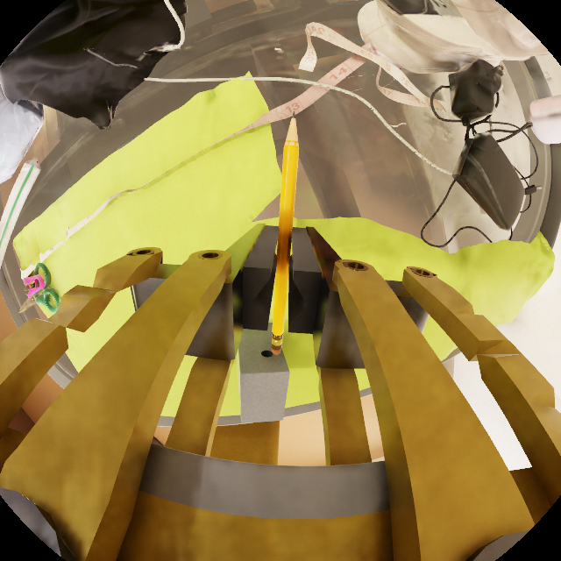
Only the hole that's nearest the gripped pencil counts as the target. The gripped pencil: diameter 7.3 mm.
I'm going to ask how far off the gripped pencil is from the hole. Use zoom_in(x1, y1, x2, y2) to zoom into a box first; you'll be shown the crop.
zoom_in(250, 280, 350, 380)
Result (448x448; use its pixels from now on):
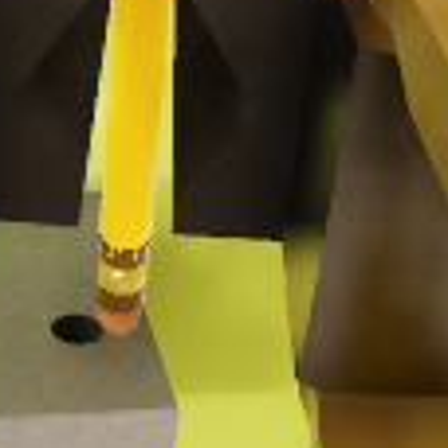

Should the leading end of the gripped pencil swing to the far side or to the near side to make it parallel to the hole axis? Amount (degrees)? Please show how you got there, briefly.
Leading end at (118, 324)
50 mm back along its center line: (140, 39)
If it were straight, that would be at (145, 19)
The difference has a component of 16.9 px to the near side
At about 2.61 px/mm, that's 16.9 / 2.61 = 6.5 mm
Its rear end leans asin(6.5 / 50) = 7° that way, so its leading end points to the far side
=> Near side, 7°

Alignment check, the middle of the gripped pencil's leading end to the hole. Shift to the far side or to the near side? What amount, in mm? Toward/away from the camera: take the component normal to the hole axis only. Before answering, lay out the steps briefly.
Leading end at (118, 324), hole at (77, 329)
Gap along the axis ≈ 3.0 mm
Pushed straight in, it lands at (116, 340)
Its miss has a component of 7.8 px to the near side
Scale that way ≈ 3.74 px/mm
Offset = 7.8 / 3.74 = 2.1 mm
=> Far side, 2.1 mm

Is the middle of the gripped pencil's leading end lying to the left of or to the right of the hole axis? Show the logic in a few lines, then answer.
Leading end at (118, 324), hole at (77, 329)
Gap along the axis ≈ 3.0 mm
Pushed straight in, it lands at (116, 340)
Its miss has a component of 40.6 px right
Scale that way ≈ 6.47 px/mm
Offset = 40.6 / 6.47 = 6.3 mm
=> Right

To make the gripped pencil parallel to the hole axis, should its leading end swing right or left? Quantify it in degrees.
Left, 1°

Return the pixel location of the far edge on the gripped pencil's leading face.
(119, 311)

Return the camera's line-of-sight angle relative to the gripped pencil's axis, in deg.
47°

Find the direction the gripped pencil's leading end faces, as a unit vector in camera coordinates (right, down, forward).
[-0.06, 0.90, 0.44]

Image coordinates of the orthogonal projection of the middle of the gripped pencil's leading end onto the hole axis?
(78, 313)
